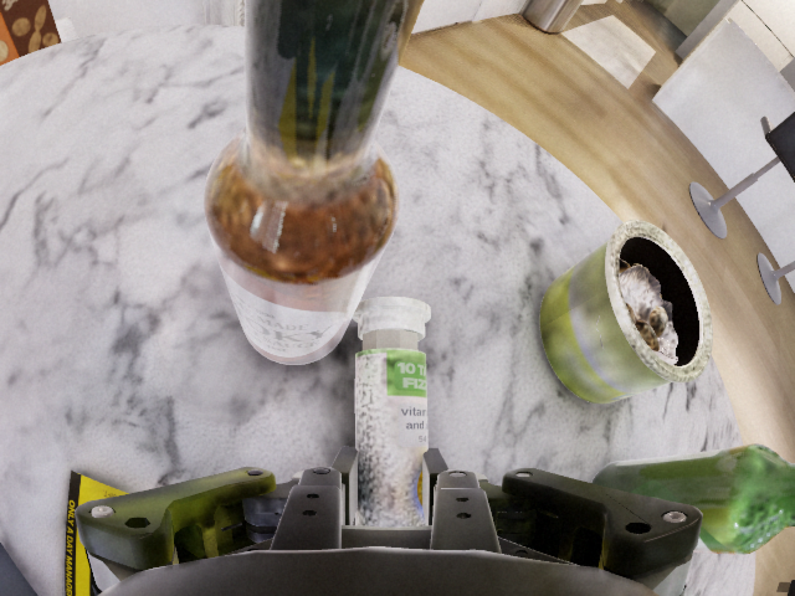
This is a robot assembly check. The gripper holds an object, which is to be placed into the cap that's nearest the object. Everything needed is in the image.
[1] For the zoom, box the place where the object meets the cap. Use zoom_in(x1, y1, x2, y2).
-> zoom_in(260, 250, 550, 540)
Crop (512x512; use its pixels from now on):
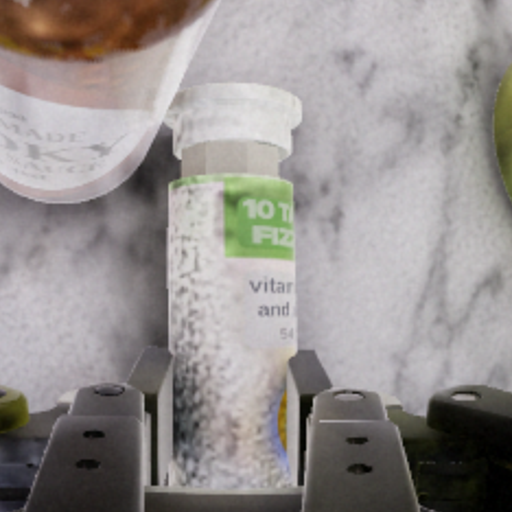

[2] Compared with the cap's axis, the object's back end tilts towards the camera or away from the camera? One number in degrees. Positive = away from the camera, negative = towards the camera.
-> +0.7

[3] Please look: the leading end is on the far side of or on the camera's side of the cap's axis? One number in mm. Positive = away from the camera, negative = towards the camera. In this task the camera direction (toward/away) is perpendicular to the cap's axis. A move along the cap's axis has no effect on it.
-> -2.6
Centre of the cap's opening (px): (232, 154)
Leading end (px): (231, 152)
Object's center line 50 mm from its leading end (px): (231, 366)
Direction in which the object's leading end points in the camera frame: [-0.01, -0.94, 0.33]
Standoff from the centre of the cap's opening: 0.2 mm
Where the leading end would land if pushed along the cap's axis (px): (231, 151)
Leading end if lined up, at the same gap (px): (232, 155)
